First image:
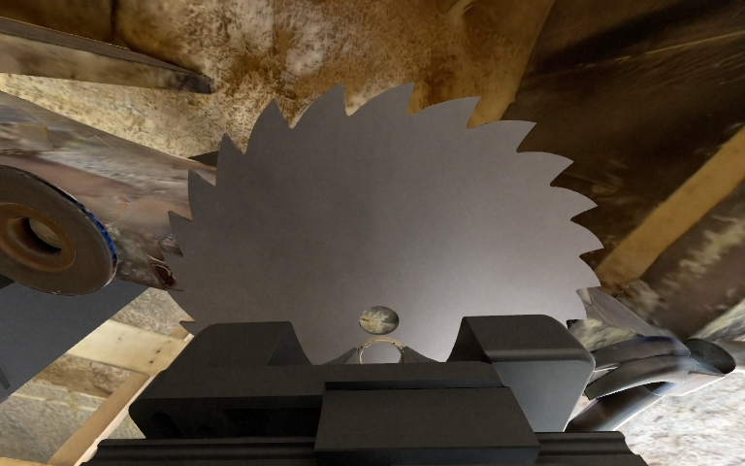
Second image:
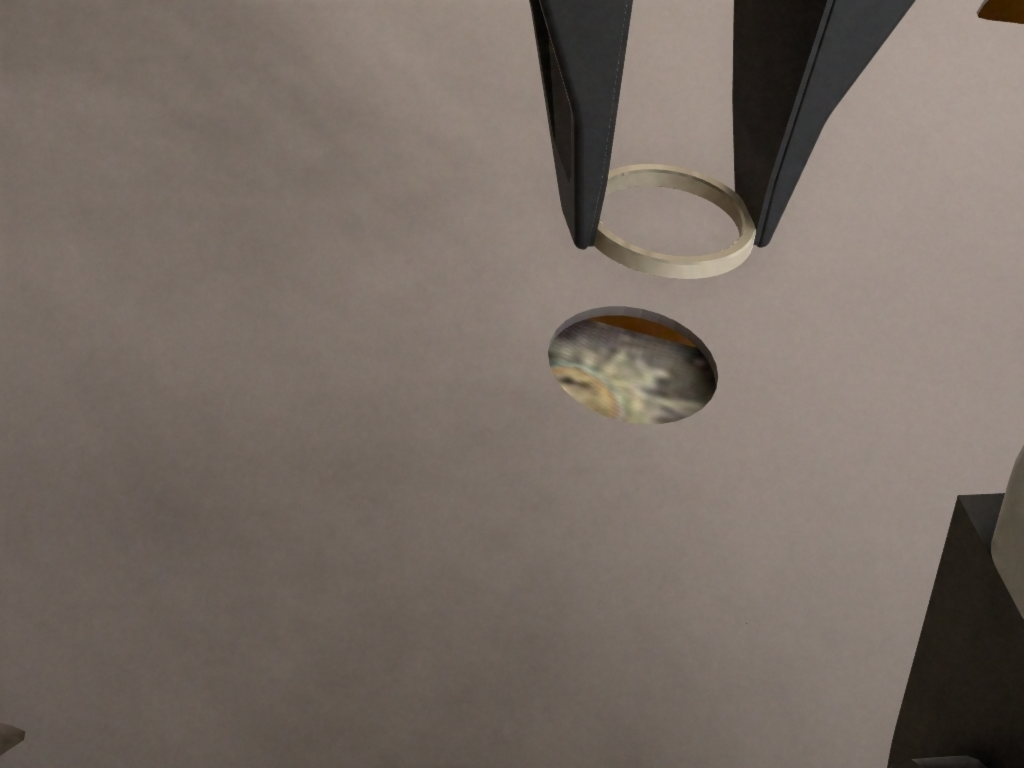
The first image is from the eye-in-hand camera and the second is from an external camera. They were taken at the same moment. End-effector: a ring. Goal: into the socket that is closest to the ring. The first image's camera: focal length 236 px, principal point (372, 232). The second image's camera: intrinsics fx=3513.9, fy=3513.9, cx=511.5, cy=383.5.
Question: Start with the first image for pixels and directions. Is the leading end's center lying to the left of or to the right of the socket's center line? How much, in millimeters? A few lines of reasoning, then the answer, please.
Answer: Leading end at (380, 354), socket at (378, 321)
Gap along the axis ≈ 29.4 mm
Pushed straight in, it lands at (379, 318)
Its miss has a component of 1.0 px to the right
Scale that way ≈ 1.33 px/mm
Offset = 1.0 / 1.33 = 0.8 mm
Answer: 0.8 mm right
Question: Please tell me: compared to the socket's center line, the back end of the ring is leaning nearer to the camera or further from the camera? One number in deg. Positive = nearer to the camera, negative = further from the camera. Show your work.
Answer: Leading end at (380, 354)
10 mm back along its center line: (381, 368)
If it were straight, that would be at (381, 369)
The difference has a component of 1.2 px nearer to the camera
At about 1.05 px/mm, that's 1.2 / 1.05 = 1.1 mm
Its back end leans asin(1.1 / 10) = 6° that way, so its leading end points further from the camera
Answer: +6
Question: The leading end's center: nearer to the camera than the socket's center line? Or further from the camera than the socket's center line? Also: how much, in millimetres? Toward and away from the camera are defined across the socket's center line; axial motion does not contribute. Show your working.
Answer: The first image: leading end at (380, 354), socket at (378, 321)
The second image: leading end at (666, 228), socket at (633, 364)
Let g be the gap along the axis, d the offset away from the first image's camera, and s the offset to the right in the first image
s ≈ 0.8 mm
In the first image it looks 19.8 mm out along the axis: 0.74 g + 0.68 d = 19.8
In the second image it looks 24.0 mm out along the axis: 0.75 g - 0.61 d + 0.25 s = 24.0
Solving: g = 29.4 mm, d = -2.9 mm
Answer: 2.9 mm nearer
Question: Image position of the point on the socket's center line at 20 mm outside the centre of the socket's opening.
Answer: (379, 344)
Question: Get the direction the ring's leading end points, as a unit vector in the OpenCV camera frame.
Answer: [0.01, -0.35, 0.94]
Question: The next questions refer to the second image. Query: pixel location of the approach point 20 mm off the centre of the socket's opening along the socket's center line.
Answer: (654, 280)
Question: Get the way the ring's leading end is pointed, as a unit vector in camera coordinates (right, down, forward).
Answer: [-0.14, 0.80, 0.59]
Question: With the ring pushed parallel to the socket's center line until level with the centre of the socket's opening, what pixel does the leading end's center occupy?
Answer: (634, 353)
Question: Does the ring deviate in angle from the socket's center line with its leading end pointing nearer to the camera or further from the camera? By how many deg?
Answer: 6° nearer
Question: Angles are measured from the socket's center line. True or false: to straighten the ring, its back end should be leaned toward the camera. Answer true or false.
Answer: true
